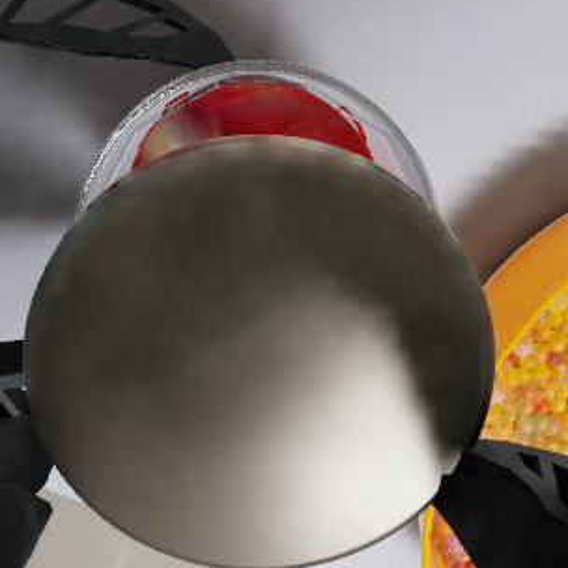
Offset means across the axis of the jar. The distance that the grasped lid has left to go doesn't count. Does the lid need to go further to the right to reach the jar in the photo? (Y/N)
Y
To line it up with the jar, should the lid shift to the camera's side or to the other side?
the camera's side
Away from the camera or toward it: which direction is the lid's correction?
Toward the camera.
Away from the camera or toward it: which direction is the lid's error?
Away from the camera.
